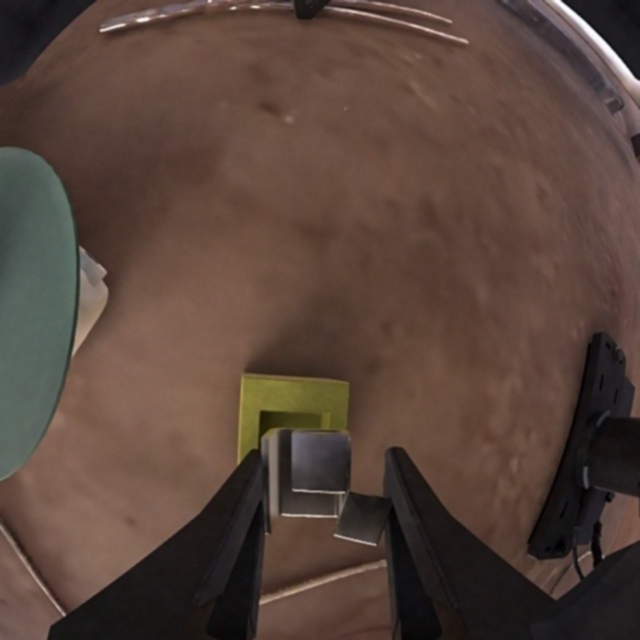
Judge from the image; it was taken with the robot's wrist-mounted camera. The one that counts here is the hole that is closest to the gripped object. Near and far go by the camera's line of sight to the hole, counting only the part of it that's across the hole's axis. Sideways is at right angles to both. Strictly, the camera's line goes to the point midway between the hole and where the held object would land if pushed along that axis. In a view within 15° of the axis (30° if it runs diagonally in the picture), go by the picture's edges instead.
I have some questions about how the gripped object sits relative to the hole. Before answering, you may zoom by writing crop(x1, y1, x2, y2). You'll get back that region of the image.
crop(220, 380, 380, 540)
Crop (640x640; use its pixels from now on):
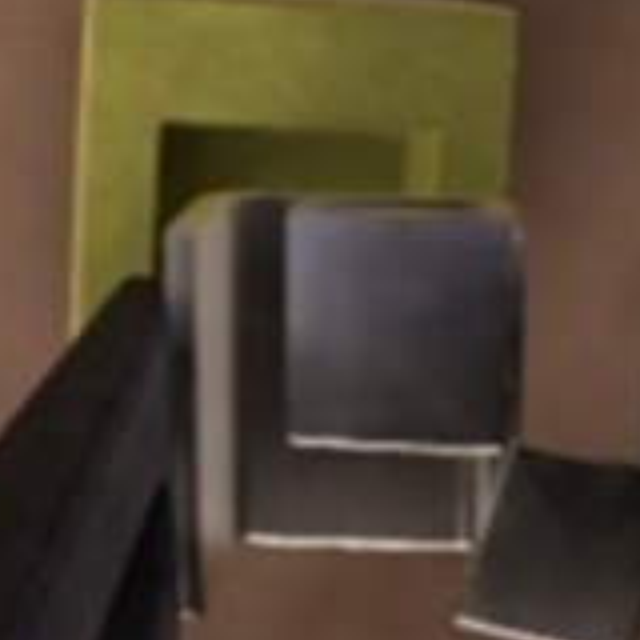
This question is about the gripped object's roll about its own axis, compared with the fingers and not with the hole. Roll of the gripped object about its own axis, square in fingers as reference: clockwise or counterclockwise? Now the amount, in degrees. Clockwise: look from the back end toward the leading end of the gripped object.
0 degrees
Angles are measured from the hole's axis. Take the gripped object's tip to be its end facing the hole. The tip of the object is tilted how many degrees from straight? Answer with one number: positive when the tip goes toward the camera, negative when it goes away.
-10°
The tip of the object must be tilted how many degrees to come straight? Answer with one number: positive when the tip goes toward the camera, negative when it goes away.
+10°
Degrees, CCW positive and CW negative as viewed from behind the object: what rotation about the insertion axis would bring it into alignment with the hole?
-3°
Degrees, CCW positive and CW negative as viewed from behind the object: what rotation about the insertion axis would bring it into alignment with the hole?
-3°
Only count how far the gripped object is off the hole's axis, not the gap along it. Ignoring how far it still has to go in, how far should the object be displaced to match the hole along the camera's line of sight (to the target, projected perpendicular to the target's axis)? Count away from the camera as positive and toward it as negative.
-4 mm
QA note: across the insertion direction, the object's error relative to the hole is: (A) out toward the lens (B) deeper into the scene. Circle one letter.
B
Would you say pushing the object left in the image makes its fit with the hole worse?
No
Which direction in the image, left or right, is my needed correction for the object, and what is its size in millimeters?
Left, 1 mm
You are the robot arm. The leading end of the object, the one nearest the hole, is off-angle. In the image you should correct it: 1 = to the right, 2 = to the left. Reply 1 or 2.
2
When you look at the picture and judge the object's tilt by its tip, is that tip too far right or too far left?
The tip is too far right.
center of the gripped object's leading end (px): (356, 372)
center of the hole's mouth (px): (292, 294)
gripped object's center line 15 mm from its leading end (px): (345, 429)
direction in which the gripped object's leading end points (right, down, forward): [0.02, 0.17, 0.98]
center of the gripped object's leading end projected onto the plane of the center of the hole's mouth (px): (324, 325)
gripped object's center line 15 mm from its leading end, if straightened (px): (400, 436)
